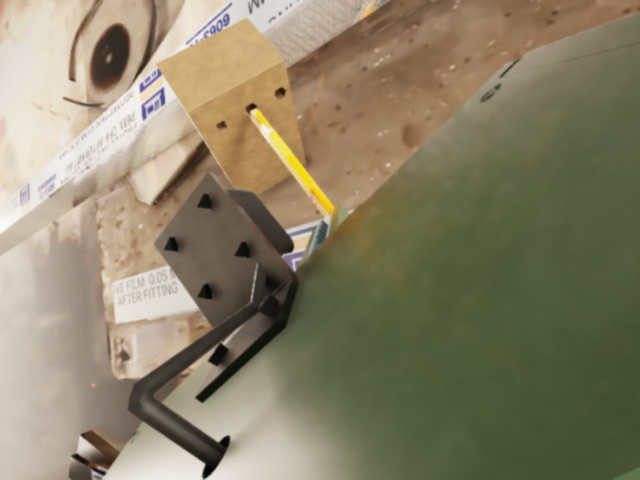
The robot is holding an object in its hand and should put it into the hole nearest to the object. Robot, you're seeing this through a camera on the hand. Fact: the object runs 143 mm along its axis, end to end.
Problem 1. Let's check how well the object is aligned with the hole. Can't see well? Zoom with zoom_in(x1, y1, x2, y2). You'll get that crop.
zoom_in(210, 70, 310, 170)
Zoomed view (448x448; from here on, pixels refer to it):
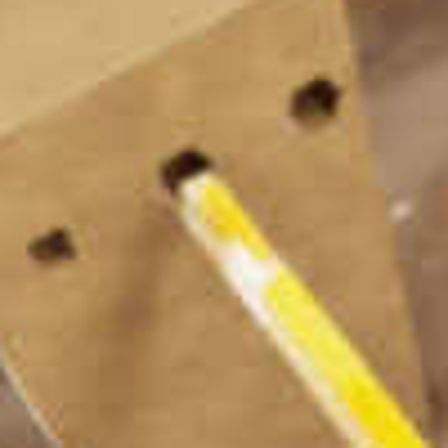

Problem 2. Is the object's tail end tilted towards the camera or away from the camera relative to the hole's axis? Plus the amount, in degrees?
away, 1°

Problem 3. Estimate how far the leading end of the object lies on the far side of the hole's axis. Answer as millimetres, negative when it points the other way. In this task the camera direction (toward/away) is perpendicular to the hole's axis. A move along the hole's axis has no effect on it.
-4
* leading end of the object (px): [198, 195]
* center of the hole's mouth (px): [184, 177]
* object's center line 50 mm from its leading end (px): [373, 425]
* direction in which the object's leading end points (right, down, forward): [-0.55, -0.76, 0.35]
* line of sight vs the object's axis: 47°
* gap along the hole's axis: 9 mm
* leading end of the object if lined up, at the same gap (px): [211, 213]
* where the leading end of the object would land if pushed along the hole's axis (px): [171, 159]
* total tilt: 1°
